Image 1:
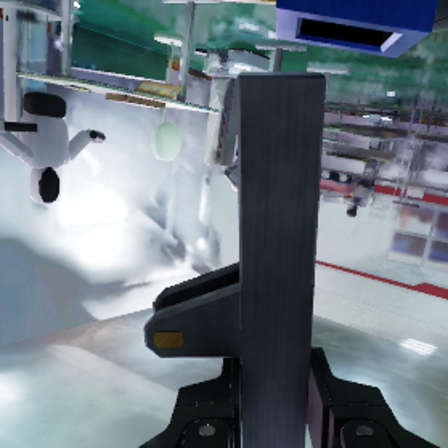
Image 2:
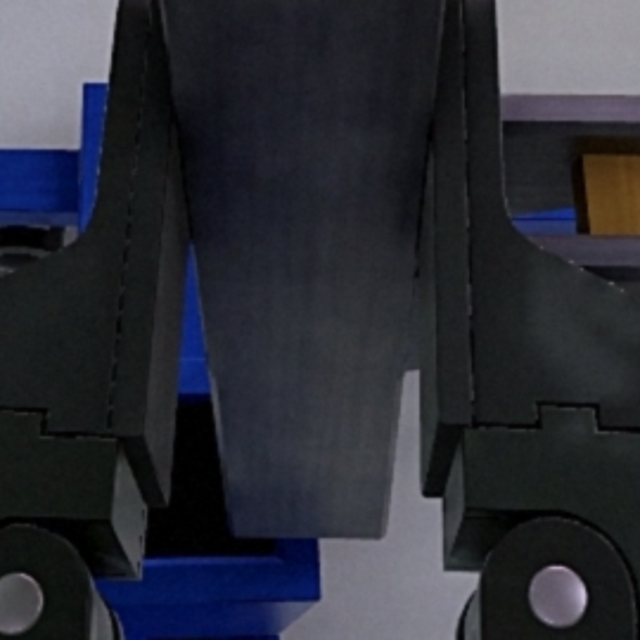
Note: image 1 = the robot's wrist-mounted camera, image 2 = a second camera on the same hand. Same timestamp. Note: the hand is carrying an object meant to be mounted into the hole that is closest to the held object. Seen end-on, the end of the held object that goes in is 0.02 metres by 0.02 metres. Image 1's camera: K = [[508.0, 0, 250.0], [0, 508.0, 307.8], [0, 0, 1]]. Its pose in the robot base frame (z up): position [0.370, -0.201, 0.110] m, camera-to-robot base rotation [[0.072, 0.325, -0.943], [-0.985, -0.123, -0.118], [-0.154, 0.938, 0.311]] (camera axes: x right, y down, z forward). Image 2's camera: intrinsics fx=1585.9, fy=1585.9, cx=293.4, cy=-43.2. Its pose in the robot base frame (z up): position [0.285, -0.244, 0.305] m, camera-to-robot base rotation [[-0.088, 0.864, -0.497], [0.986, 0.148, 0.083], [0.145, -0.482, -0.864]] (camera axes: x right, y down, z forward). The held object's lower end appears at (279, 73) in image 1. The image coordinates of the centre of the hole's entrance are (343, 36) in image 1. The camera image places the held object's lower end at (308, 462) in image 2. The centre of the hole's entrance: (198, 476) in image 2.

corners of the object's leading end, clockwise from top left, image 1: (237, 71), (316, 71), (327, 74), (236, 75)
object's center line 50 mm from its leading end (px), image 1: (275, 268)
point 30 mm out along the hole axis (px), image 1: (318, 168)
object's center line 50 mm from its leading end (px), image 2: (307, 290)
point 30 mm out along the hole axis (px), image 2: (222, 426)
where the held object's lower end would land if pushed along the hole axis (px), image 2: (297, 477)
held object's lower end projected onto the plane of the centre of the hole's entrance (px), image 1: (286, 26)

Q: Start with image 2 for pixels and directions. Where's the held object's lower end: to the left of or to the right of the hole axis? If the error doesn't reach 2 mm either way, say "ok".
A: right

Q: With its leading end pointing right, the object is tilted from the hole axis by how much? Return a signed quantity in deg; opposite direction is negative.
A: 9

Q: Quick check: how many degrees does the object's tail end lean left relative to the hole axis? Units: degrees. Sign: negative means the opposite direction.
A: 9

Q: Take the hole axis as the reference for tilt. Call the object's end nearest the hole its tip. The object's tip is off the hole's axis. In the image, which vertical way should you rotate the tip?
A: Up

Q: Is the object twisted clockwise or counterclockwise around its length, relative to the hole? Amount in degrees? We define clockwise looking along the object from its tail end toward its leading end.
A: clockwise, 4 deg

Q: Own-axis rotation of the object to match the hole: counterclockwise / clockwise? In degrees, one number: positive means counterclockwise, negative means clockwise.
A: 4

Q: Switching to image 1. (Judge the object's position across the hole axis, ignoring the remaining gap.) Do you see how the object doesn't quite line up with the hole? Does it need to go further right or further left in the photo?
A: It needs to go further right.

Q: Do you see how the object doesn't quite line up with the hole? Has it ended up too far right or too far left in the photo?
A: It's ended up too far left.
